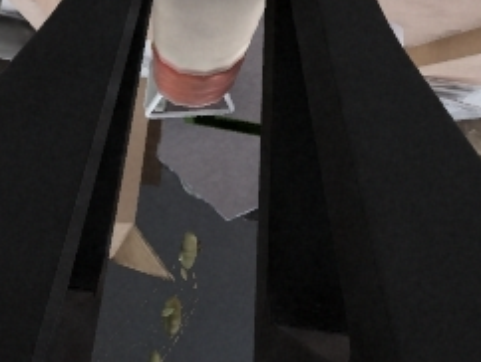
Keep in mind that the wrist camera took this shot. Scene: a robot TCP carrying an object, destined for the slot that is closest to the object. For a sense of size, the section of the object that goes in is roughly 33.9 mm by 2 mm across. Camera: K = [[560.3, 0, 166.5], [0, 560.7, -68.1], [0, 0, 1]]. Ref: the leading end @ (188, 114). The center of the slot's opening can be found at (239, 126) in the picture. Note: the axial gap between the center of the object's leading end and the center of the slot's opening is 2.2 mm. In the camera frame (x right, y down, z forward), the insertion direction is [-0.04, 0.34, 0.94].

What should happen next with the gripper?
Tilt the object's back end 9.9° toward the bottom of the picture, pivoting on its leading end. Roll it 13.0° clockwise, as seen from its back end. Shift the object 19.7 mm right and 4.3 mm toward the bottom of the picture. Then guide it straight in.
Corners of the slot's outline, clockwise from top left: (194, 112), (285, 129), (284, 139), (192, 123)
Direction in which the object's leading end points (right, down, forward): [-0.01, 0.49, 0.87]
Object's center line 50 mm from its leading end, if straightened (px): (201, 109)
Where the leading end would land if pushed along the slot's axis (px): (188, 114)
